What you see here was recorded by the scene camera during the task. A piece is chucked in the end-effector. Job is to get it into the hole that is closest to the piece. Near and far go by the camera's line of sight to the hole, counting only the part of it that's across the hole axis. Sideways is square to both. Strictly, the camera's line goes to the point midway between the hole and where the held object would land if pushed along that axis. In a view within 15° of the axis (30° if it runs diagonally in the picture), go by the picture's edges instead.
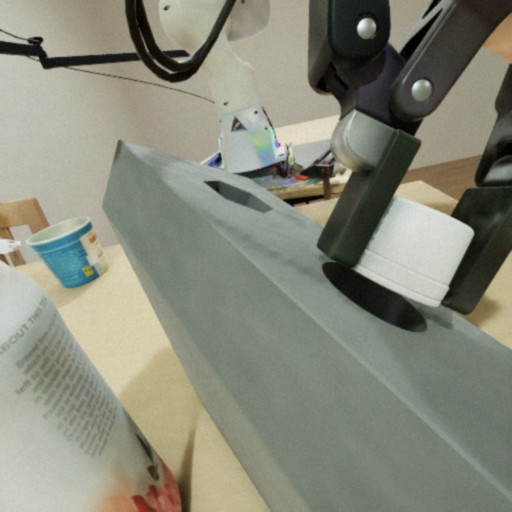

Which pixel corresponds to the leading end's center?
(383, 279)

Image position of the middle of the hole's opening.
(372, 292)

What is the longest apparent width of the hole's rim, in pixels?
122 px

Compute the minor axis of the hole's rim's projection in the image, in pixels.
32 px

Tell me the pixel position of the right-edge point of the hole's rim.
(427, 327)

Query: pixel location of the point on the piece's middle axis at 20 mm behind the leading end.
(416, 221)

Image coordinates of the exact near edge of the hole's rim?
(361, 308)

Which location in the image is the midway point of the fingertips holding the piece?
(384, 278)

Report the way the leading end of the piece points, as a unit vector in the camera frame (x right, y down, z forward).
[-0.40, 0.89, 0.22]

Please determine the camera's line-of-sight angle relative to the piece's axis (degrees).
84°

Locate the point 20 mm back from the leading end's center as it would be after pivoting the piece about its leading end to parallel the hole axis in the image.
(421, 224)

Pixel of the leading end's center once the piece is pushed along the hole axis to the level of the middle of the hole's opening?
(374, 293)

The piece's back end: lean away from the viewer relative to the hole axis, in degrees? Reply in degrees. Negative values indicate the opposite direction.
7

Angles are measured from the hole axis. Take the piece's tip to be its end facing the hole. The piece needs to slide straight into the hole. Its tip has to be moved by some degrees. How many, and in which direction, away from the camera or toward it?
7 degrees, away from the camera.

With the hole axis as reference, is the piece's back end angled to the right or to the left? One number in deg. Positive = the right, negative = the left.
-5
